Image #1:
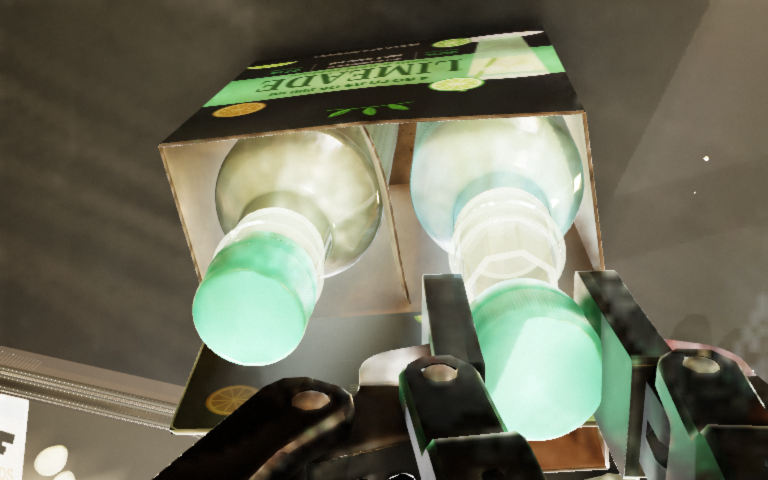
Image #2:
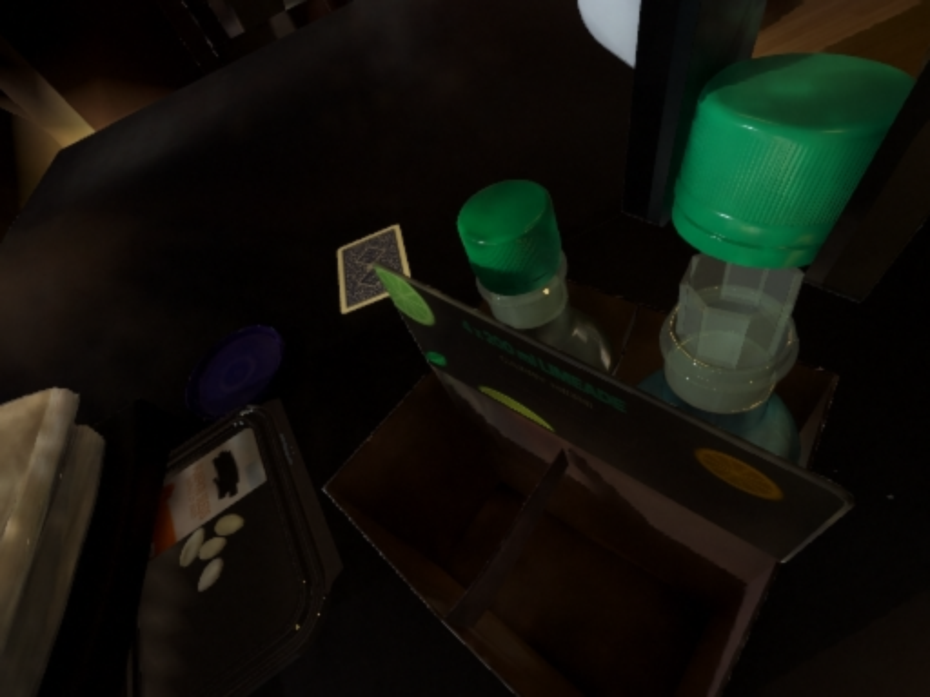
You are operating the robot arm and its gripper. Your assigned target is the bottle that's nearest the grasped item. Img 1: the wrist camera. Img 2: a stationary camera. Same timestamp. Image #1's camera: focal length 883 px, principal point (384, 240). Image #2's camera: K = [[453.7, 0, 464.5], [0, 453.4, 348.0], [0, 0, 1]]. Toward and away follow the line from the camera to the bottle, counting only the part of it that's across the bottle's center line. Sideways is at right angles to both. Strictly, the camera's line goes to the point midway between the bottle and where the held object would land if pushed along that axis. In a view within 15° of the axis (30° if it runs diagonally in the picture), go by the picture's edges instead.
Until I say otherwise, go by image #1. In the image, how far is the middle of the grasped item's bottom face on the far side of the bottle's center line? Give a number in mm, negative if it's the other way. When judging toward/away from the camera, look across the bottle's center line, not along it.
1.9
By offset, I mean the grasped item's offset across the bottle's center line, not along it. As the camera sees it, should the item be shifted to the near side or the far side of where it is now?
the near side
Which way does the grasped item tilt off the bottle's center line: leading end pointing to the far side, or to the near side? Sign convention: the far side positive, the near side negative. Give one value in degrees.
9
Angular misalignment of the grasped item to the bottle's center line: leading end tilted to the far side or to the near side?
far side
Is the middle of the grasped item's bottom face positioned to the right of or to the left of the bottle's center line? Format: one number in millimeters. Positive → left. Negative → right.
-0.2
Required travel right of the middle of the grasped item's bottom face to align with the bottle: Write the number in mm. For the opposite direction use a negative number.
-0.2
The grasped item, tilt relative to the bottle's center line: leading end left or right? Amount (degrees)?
left, 6°
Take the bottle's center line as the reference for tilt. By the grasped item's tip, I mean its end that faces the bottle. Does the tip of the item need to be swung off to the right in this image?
Yes.
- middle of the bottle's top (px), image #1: (512, 293)
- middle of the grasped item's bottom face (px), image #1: (520, 338)
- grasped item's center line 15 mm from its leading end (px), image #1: (534, 367)
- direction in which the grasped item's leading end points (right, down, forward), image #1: [-0.01, -0.23, 0.97]
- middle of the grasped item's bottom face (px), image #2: (754, 218)
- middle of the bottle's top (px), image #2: (739, 279)
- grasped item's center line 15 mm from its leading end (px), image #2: (792, 123)
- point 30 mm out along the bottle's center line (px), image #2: (775, 130)
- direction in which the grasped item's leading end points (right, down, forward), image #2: [0.14, 0.64, 0.76]
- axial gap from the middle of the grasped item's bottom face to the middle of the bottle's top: 16.1 mm
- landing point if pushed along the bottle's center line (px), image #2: (738, 286)
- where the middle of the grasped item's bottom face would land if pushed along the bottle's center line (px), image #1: (515, 301)
